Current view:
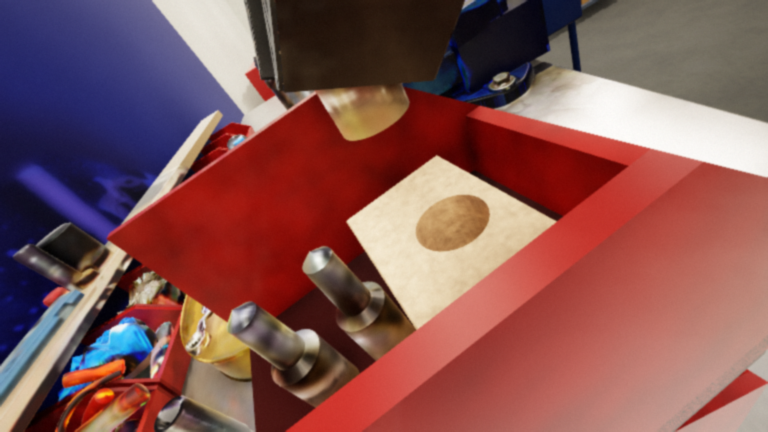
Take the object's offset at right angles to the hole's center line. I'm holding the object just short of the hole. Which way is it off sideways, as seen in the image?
Left.
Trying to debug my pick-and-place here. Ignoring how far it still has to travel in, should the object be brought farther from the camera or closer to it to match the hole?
Closer
